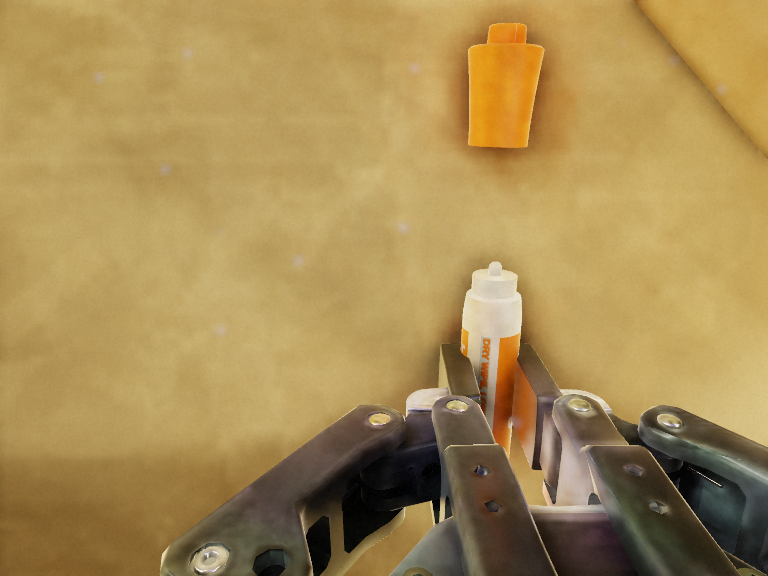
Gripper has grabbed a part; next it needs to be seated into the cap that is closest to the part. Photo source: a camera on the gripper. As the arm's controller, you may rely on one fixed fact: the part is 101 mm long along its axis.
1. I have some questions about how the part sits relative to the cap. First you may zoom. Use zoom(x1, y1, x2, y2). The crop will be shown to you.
zoom(320, 20, 710, 410)
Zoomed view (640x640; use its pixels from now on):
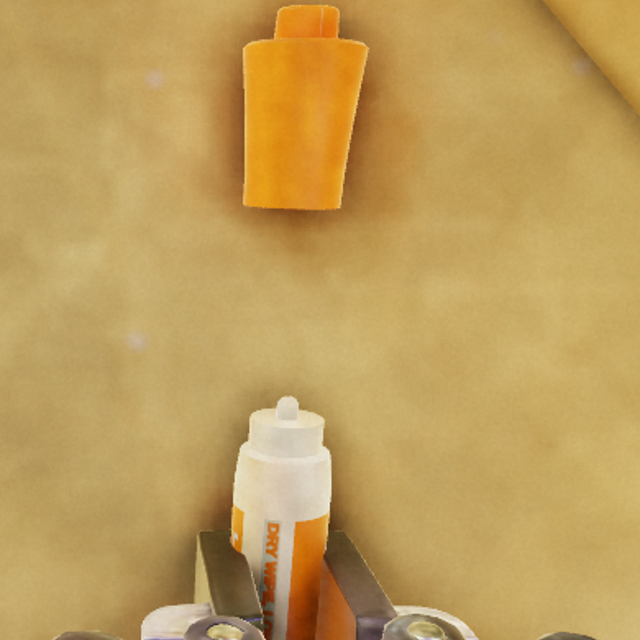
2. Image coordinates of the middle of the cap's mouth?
[291, 205]
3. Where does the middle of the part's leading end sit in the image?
[288, 396]
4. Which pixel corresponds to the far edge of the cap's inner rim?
[291, 203]
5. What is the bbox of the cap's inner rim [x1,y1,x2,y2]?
[248, 203, 335, 208]
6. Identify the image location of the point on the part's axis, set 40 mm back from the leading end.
[273, 601]
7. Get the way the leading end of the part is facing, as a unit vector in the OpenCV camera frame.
[0.01, -0.95, -0.31]
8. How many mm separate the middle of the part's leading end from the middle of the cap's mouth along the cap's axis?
32 mm
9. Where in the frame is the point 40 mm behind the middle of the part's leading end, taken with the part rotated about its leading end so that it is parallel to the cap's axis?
[269, 600]
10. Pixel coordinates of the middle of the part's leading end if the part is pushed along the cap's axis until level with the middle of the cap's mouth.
[306, 206]
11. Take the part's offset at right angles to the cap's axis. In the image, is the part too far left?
No
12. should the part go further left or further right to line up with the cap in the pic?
further left
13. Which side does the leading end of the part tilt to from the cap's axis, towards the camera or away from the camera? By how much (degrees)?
away, 1°
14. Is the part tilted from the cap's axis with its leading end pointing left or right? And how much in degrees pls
left, 1°
